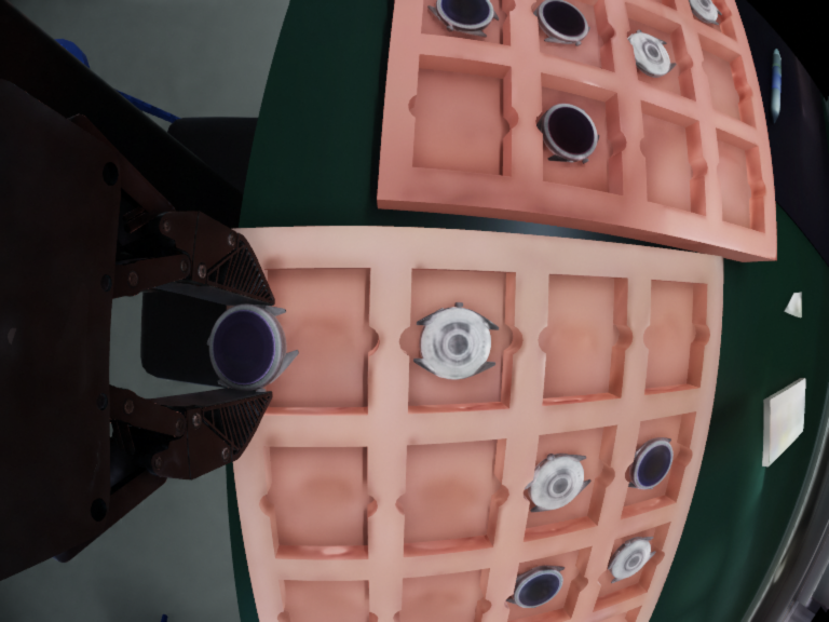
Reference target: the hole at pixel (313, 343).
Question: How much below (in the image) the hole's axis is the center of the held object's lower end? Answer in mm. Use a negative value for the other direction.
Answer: -0.3
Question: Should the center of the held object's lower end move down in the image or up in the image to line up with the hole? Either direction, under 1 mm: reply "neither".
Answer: neither
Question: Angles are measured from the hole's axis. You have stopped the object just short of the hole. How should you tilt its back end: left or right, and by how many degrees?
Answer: Right, 14°
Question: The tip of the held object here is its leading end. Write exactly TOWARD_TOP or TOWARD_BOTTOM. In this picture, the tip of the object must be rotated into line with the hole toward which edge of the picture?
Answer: TOWARD_TOP
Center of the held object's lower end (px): (252, 347)
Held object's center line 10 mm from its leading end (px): (242, 347)
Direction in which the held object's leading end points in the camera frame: [0.11, 0.11, 0.99]
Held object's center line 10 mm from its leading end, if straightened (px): (247, 350)
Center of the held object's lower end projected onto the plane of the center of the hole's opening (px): (260, 343)
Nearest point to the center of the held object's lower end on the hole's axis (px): (309, 348)
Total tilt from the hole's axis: 17 degrees
